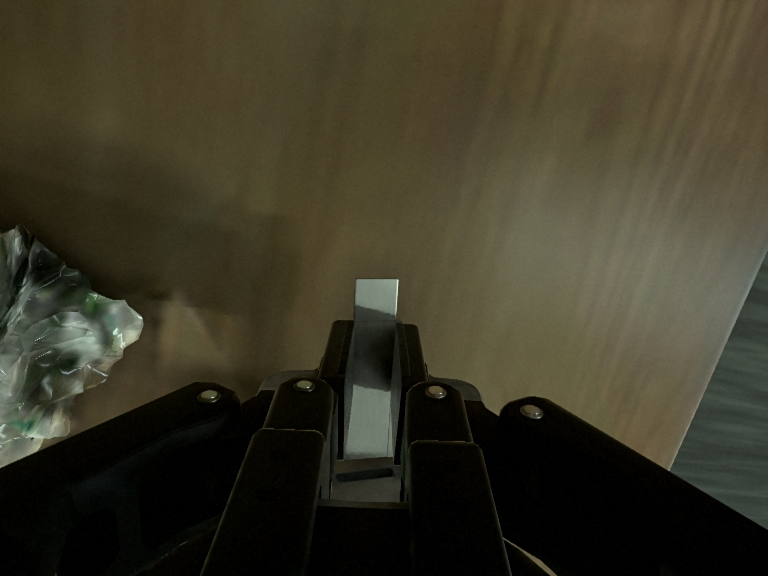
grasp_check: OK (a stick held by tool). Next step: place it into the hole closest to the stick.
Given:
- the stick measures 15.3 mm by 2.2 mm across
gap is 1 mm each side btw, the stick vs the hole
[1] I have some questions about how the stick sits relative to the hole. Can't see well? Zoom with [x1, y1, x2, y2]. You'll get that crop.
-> [290, 220, 560, 490]
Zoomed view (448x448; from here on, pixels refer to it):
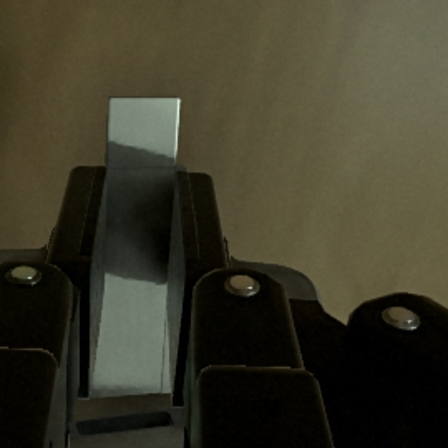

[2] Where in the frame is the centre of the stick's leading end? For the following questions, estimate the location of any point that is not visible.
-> [128, 392]

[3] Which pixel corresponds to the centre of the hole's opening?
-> [125, 423]

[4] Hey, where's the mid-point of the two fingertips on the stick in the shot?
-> [138, 221]

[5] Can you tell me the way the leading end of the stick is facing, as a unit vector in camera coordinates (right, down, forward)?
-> [-0.06, 0.96, 0.27]

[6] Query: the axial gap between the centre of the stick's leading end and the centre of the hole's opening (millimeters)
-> 3.2 mm

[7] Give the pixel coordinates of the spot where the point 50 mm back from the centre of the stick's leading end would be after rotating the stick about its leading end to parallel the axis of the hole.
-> [141, 134]

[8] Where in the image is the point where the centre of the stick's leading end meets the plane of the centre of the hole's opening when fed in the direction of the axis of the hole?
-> [128, 407]

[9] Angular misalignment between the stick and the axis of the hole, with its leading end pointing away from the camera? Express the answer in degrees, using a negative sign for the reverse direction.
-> -3

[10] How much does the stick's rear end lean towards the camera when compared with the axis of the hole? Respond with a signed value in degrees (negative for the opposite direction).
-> -3

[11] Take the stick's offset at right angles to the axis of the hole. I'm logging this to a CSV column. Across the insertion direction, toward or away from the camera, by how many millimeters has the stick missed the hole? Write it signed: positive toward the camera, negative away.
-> -4.5

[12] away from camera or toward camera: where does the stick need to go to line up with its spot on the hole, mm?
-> toward camera, 4.5 mm

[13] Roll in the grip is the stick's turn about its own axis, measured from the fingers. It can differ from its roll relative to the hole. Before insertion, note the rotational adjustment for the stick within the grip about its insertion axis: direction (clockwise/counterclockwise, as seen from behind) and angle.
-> Clockwise, 13°

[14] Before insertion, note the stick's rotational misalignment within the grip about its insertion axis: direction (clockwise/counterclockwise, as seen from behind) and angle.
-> Counterclockwise, 13°

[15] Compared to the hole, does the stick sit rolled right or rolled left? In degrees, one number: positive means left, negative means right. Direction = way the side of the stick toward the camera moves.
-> 2

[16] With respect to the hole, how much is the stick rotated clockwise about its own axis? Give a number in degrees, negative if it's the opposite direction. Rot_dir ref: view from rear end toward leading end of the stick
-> 2

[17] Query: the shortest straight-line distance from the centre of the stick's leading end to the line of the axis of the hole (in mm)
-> 4.5 mm
